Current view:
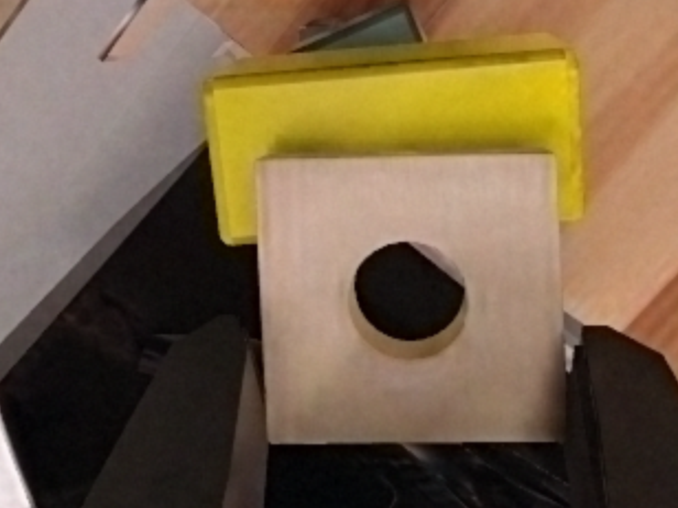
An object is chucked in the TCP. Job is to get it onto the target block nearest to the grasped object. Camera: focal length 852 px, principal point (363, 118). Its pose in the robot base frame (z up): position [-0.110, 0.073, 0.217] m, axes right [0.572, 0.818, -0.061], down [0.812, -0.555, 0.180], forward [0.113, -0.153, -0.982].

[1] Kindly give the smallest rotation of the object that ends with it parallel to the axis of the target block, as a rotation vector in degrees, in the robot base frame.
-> [4, 8, 0]
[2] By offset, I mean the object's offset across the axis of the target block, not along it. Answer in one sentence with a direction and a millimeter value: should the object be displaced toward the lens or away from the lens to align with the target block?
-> It should be displaced 19.7 mm toward the lens.
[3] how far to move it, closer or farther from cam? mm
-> closer, 19.7 mm
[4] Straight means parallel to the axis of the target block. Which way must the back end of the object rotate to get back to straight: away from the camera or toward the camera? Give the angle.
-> Away from the camera, 9°
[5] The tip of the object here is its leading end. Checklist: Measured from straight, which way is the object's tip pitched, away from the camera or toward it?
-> The tip is pitched 9° away from the camera.
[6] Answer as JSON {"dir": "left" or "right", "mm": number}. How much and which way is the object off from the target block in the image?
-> {"dir": "right", "mm": 4.0}
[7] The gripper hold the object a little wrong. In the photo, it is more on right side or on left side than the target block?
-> Right side
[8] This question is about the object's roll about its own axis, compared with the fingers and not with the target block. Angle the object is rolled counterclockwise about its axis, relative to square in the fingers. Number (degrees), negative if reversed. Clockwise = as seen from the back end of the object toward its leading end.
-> 1
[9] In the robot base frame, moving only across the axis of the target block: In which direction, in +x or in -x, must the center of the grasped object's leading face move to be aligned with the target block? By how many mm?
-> -x, 18.0 mm
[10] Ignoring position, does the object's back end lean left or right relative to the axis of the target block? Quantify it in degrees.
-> Left, 2 deg
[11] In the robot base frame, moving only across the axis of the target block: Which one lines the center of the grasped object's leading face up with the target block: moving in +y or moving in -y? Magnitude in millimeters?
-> +y, 8.8 mm
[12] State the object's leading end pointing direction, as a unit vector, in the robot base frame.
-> [0.14, -0.07, -0.99]
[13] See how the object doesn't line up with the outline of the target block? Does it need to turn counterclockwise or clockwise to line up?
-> counterclockwise
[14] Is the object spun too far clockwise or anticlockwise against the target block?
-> clockwise
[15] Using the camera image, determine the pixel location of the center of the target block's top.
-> (393, 151)
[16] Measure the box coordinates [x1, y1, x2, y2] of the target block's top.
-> [198, 46, 587, 248]
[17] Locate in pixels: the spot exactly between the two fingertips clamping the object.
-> (413, 370)
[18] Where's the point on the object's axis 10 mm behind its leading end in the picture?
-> (409, 298)
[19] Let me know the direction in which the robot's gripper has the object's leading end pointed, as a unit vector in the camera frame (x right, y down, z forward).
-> [0.08, -0.03, 1.00]
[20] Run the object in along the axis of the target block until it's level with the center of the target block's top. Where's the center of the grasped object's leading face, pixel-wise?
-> (411, 269)
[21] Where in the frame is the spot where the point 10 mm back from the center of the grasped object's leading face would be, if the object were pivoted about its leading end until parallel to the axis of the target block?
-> (410, 308)
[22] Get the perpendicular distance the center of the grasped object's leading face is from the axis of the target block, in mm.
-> 20.1 mm
